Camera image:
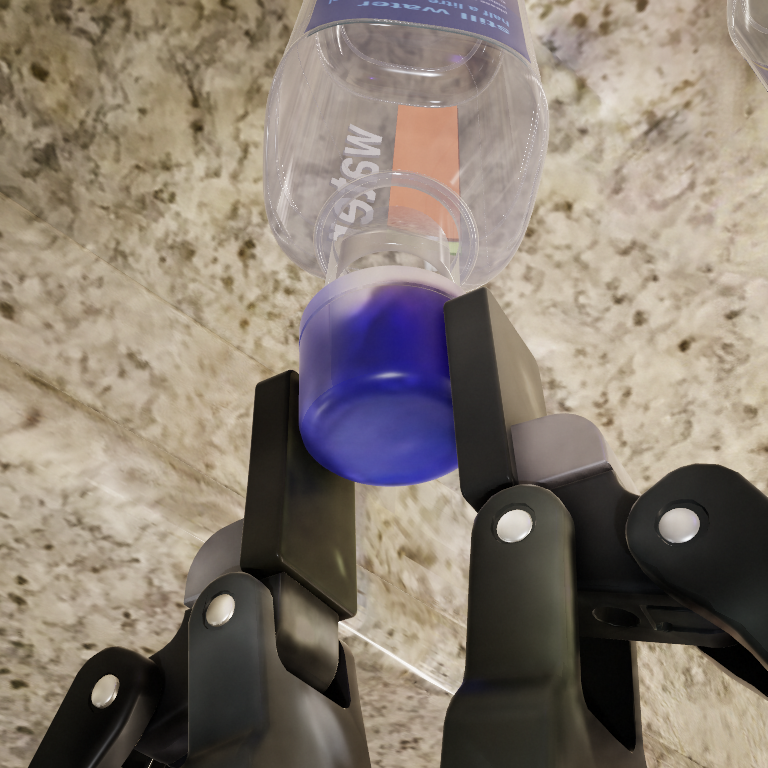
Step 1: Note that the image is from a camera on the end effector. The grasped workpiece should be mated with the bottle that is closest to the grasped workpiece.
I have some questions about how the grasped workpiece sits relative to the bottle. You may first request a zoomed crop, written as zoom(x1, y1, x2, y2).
zoom(200, 110, 600, 510)
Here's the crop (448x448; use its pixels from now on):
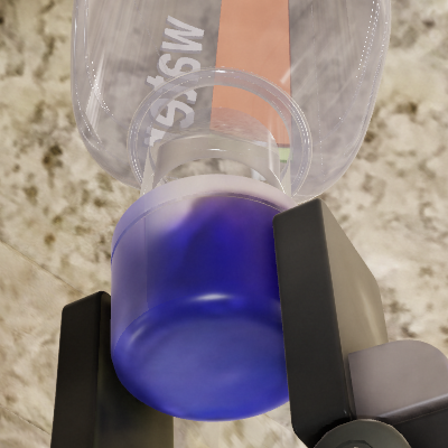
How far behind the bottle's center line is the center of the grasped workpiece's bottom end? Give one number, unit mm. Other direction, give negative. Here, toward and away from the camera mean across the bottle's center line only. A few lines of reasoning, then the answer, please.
Leading end at [212, 248], bottle at [214, 214]
Gap along the axis ≈ 13.0 mm
Pushed straight on, it lands at [216, 199]
Its miss has a component of 14.8 px toward the viewer
Scale that way ≈ 5.03 px/mm
Offset = 14.8 / 5.03 = 2.9 mm
So: -2.9
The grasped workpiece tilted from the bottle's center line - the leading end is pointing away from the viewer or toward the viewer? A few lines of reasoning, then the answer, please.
If it were straight, the grasped workpiece would be seen about 37° from end-on
It's seen about 46° from end-on
Its tail end leans 46 - 37 = 9° away from the viewer, so its leading end points toward the viewer
So: toward
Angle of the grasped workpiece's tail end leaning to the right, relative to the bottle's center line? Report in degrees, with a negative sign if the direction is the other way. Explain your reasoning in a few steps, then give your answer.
Leading end at [212, 248]
20 mm back along its center line: [218, 351]
If it were straight, that would be at [205, 336]
The difference has a component of 14.0 px to the right
At about 7.21 px/mm, that's 14.0 / 7.21 = 1.9 mm
Its tail end leans asin(1.9 / 20) = 5° that way, so its leading end points to the left
So: 5
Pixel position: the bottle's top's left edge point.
[137, 208]
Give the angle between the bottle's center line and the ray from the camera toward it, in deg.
35
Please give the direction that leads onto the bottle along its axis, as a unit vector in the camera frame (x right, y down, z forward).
[0.05, -0.65, 0.76]
